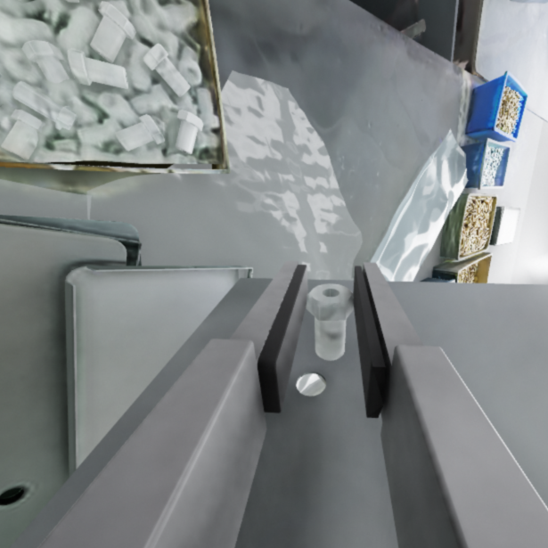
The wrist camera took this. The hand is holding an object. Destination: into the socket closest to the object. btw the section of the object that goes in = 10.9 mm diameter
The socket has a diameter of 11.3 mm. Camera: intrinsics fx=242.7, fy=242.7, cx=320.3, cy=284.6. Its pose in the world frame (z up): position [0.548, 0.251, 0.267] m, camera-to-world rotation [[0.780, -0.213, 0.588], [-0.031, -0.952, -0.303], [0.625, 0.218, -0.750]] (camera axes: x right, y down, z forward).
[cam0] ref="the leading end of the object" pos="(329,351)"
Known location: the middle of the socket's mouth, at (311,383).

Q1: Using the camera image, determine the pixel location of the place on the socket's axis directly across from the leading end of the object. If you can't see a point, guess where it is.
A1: (310,360)
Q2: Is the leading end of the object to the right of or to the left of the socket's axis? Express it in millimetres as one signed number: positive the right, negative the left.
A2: 7.2
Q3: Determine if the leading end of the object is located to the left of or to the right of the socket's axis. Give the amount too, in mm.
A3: 7.2 mm right
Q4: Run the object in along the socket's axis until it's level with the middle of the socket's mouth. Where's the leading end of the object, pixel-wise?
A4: (329,373)
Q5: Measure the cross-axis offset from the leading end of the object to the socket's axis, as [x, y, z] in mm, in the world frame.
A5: [-8.7, -0.6, -0.7]
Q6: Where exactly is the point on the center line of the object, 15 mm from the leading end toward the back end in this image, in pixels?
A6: (330,317)
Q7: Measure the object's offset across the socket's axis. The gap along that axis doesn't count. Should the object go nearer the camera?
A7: Yes
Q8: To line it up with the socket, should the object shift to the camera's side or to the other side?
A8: the camera's side
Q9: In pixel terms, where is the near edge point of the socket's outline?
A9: (310,396)
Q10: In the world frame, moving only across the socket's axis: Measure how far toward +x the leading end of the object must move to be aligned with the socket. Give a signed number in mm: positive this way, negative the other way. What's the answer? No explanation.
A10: -8.7
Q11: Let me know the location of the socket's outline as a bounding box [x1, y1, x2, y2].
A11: [296, 372, 326, 396]
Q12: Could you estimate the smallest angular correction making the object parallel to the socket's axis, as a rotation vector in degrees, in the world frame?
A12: [0, 0, 0]
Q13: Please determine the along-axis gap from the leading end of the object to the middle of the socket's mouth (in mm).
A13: 11.4
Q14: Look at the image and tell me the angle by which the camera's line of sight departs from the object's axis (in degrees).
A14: 48
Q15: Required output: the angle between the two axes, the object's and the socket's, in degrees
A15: 0
